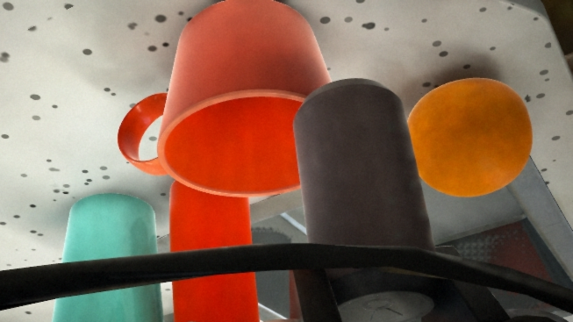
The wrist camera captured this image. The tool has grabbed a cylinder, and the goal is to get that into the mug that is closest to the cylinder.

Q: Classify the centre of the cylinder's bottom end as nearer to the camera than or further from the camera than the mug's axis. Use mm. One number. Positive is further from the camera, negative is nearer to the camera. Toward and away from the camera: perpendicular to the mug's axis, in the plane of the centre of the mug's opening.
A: -33.5
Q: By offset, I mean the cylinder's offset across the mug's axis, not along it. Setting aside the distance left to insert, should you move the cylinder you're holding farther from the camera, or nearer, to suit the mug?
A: Farther
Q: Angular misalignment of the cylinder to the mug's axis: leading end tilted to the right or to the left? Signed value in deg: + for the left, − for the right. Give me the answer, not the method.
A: 1
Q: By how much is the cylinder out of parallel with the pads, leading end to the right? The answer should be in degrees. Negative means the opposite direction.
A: -1
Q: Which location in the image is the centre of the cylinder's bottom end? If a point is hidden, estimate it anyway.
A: (346, 106)
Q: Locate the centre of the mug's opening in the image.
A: (254, 150)
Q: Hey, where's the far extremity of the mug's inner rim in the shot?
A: (263, 194)
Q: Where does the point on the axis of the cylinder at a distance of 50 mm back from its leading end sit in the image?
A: (378, 293)
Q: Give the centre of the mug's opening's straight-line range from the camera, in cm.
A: 22.4 cm
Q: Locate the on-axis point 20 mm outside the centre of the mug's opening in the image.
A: (258, 208)
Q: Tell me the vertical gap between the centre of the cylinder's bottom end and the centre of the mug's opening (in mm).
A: 12.2 mm
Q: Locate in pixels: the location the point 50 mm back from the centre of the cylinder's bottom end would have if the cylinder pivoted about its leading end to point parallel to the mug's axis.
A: (374, 293)
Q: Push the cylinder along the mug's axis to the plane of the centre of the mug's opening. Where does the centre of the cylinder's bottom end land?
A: (340, 68)
